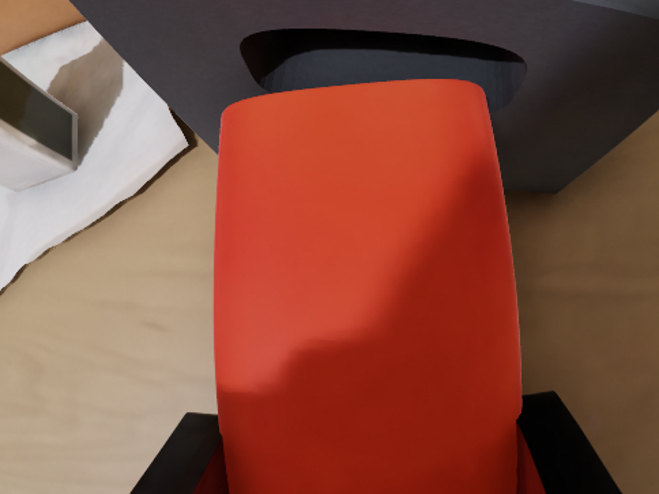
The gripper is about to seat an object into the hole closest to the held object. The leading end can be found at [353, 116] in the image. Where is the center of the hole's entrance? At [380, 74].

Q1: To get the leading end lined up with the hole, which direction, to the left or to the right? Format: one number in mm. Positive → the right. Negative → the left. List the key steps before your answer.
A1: Leading end at [353, 116], hole at [380, 74]
Gap along the axis ≈ 4.7 mm
Pushed straight in, it lands at [357, 90]
Its miss has a component of 21.5 px to the left
Scale that way ≈ 6.42 px/mm
Offset = 21.5 / 6.42 = 3.3 mm
Answer: 3.3
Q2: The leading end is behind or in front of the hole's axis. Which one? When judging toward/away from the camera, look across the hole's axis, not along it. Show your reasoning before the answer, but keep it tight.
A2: Leading end at [353, 116], hole at [380, 74]
Gap along the axis ≈ 4.7 mm
Pushed straight in, it lands at [357, 90]
Its miss has a component of 19.0 px away from the viewer
Scale that way ≈ 3.1 px/mm
Offset = 19.0 / 3.1 = 6.1 mm
Answer: behind
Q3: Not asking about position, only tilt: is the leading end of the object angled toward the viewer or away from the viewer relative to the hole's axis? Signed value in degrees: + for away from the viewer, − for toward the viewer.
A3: 4
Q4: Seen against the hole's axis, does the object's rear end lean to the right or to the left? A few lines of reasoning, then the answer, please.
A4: Leading end at [353, 116]
50 mm back along its center line: [374, 451]
If it were straight, that would be at [310, 443]
The difference has a component of 62.7 px to the right
At about 7.2 px/mm, that's 62.7 / 7.2 = 8.7 mm
Its rear end leans asin(8.7 / 50) = 10° that way, so its leading end points to the left
Answer: right
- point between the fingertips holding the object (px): [375, 462]
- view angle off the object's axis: 62°
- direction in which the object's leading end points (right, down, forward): [-0.06, -0.94, 0.35]
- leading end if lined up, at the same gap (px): [377, 102]
